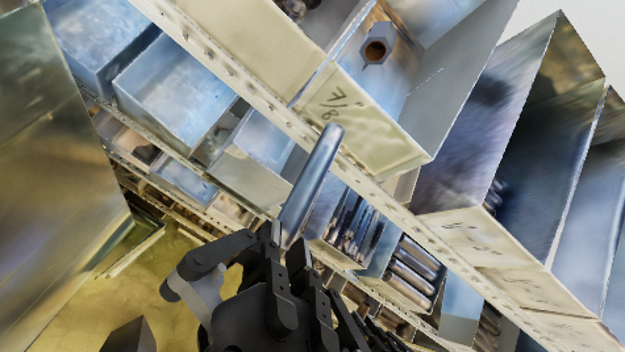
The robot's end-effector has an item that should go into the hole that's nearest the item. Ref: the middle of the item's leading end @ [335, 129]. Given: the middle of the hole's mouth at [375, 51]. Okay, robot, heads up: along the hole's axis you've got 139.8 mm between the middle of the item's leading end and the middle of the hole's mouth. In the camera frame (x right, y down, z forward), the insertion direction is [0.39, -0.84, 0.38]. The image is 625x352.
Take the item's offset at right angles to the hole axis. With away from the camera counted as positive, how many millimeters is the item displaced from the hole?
-7 mm
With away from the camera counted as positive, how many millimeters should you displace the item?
7 mm
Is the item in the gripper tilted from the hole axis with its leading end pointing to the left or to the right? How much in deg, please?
right, 4°
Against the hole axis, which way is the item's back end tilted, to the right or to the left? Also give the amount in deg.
left, 4°
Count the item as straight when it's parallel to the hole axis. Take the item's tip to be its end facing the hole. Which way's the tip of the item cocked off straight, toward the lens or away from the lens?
Toward
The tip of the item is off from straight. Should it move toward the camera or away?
away
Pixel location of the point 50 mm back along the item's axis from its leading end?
[314, 171]
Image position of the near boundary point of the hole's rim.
[379, 41]
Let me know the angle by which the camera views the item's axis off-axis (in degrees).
55°
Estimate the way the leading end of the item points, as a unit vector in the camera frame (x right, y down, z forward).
[0.45, -0.86, 0.23]
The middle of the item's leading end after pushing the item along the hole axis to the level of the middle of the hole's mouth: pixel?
[370, 43]
